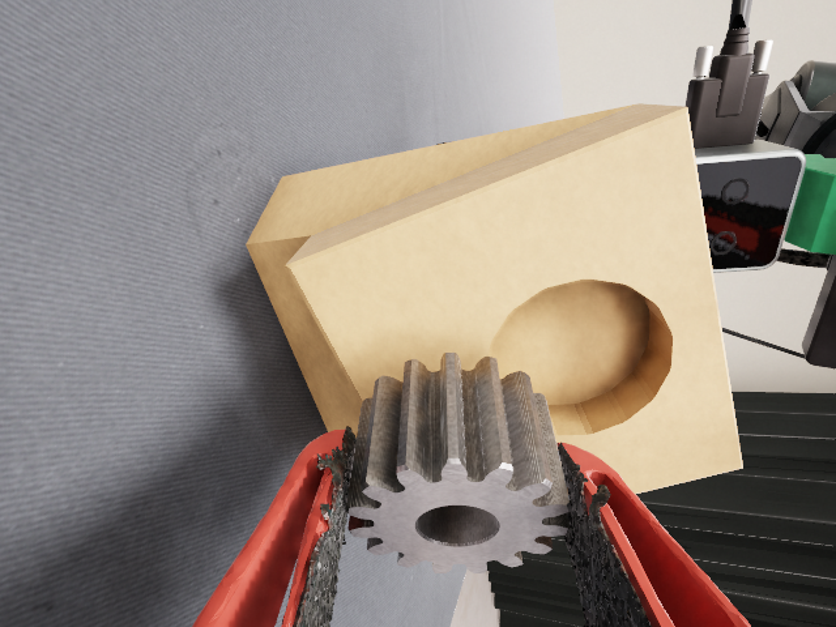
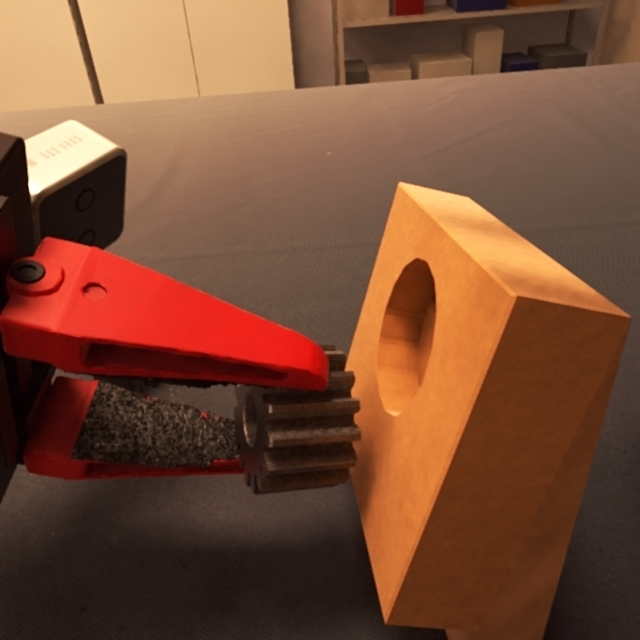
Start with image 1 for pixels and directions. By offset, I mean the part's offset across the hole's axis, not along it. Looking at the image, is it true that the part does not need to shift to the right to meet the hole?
No

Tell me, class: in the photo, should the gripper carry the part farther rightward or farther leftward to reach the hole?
It should carry it farther rightward.

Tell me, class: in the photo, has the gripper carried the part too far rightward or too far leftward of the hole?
It has carried it too far leftward.

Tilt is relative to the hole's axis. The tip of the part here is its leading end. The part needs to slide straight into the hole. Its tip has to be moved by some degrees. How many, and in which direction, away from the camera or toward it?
13 degrees, away from the camera.

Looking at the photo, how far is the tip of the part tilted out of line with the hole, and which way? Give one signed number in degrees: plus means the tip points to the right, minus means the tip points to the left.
3°
